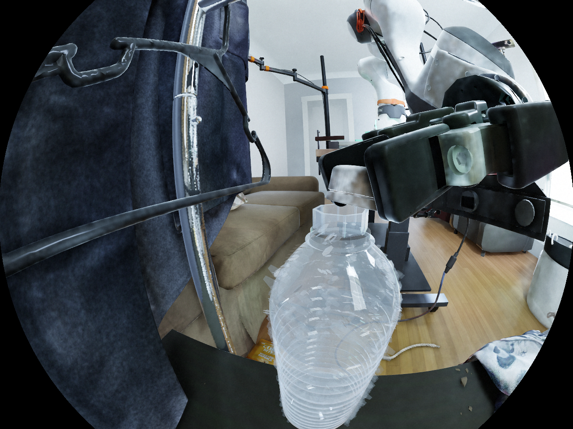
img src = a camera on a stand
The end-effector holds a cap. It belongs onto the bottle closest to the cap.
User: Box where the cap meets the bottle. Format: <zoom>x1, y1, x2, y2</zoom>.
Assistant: <zoom>260, 140, 450, 330</zoom>
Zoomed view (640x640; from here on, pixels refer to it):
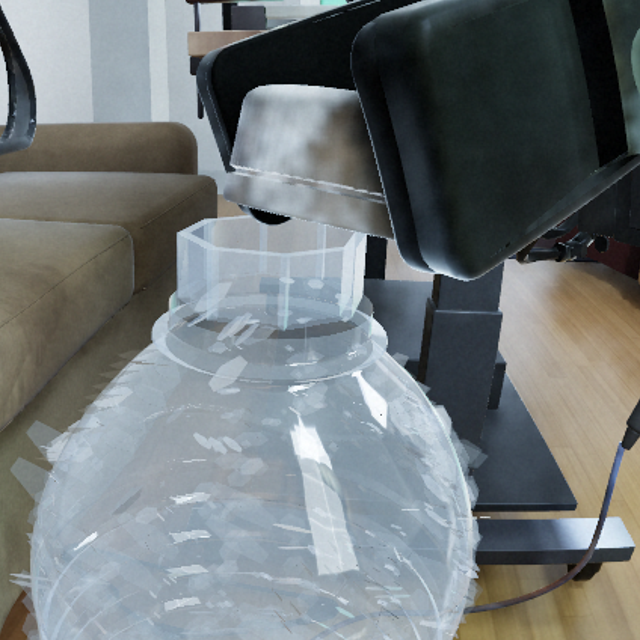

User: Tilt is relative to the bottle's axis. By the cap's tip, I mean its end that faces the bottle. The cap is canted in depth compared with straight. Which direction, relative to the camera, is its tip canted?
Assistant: Toward the camera

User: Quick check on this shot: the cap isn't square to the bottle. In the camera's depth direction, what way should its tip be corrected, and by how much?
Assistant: Away from the camera, 9°

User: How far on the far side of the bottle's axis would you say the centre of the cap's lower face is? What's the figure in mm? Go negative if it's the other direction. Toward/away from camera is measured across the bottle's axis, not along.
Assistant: -9.2

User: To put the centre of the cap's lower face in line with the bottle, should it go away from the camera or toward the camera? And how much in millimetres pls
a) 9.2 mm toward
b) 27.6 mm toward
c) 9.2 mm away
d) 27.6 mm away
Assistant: c

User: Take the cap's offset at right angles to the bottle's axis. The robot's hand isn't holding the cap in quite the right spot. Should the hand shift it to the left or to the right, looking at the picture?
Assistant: It should shift it to the left.

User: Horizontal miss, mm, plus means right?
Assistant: 9.1 mm

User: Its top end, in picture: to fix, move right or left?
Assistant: left

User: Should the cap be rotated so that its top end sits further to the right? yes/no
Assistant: no

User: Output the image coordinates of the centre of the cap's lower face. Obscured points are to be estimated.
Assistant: (354, 225)

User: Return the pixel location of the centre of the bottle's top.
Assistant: (273, 232)

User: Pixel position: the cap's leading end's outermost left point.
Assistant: (223, 198)

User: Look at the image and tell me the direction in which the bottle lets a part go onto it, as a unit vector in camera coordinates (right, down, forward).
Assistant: [0.04, 0.97, 0.24]

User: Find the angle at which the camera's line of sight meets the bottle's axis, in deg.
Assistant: 78°

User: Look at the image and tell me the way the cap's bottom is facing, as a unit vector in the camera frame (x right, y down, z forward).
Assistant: [-0.17, 0.97, 0.15]

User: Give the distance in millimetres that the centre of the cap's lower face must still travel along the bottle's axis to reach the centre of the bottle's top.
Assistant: 3.1 mm

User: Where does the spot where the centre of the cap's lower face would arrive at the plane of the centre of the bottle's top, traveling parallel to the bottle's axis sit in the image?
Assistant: (352, 254)

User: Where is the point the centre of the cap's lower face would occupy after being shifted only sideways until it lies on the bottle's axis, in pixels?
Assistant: (273, 206)
